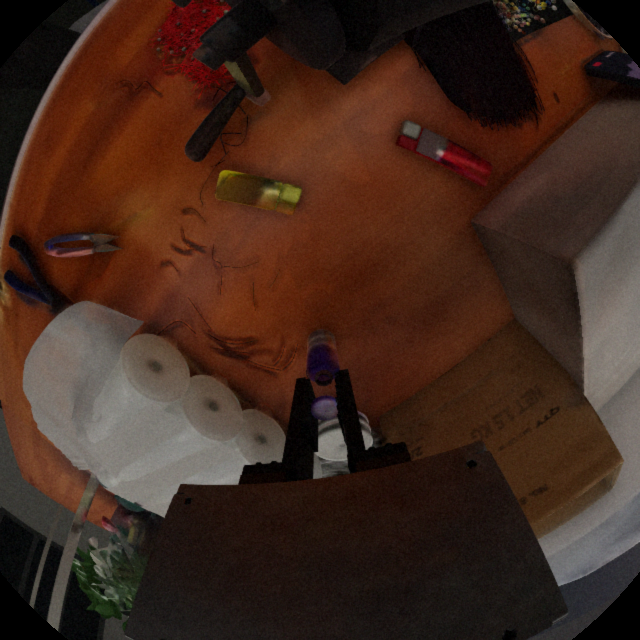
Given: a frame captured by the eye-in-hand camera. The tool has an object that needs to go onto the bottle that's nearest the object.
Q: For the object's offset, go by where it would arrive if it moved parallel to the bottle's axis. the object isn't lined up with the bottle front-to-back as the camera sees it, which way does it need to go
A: back, away from the camera
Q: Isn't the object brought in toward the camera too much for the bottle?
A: Yes
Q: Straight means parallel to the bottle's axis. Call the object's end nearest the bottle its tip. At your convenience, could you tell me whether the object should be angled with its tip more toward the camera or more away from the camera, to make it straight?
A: Toward
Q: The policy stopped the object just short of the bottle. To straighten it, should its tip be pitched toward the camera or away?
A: Its tip should be pitched toward the camera.
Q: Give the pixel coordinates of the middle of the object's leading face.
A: [325, 404]
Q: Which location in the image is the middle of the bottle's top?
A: [323, 380]
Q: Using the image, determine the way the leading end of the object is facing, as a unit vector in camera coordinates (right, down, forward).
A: [0.01, -0.33, 0.94]
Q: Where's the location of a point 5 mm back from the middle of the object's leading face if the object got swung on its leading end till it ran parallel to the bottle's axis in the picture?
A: [325, 410]
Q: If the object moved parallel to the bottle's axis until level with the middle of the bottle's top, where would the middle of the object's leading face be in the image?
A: [322, 373]
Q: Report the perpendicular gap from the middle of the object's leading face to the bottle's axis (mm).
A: 7 mm
